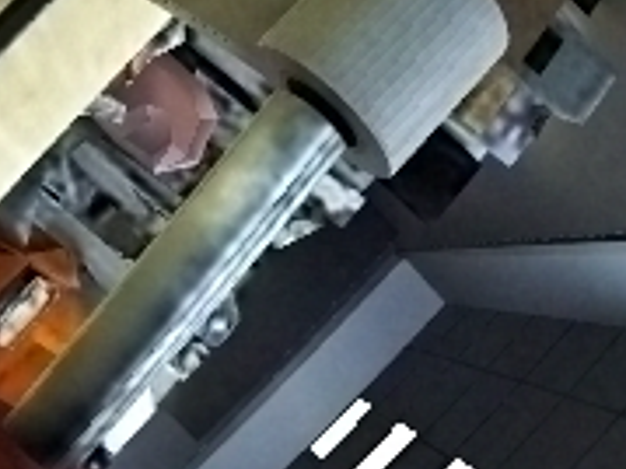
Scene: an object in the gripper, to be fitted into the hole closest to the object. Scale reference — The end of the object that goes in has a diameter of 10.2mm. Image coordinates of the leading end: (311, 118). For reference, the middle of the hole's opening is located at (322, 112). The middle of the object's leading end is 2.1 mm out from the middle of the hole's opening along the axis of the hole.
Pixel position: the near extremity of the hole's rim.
(330, 103)

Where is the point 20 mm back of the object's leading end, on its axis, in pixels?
(201, 250)

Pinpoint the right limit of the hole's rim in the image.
(356, 146)

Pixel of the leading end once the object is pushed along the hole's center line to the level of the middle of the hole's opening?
(323, 105)

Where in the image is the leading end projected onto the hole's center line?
(310, 124)

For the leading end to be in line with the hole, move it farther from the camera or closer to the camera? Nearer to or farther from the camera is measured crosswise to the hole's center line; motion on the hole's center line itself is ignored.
farther

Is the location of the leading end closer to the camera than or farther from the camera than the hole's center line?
closer

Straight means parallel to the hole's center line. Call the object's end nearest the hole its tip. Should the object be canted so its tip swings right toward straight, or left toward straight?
Right

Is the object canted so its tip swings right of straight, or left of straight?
Left

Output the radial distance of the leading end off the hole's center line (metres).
0.003

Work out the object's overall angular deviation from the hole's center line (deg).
3.8
